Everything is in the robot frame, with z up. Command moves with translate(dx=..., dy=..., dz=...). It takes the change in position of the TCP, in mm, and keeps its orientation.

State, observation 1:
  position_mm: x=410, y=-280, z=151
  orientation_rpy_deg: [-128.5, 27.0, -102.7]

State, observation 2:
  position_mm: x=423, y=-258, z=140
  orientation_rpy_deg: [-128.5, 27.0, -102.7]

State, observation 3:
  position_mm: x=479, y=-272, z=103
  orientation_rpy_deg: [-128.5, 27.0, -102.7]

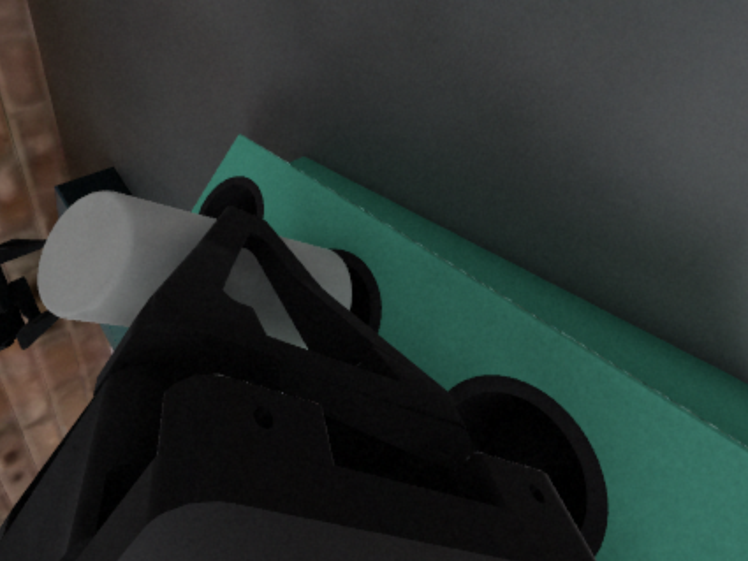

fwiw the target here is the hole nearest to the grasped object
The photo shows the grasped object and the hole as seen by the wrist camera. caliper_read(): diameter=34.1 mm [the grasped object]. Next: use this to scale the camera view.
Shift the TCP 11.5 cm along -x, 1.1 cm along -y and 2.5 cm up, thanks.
translate(dx=-115, dy=-11, dz=25)
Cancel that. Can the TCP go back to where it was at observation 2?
translate(dx=-56, dy=14, dz=37)
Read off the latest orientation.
[-128.5, 27.0, -102.7]
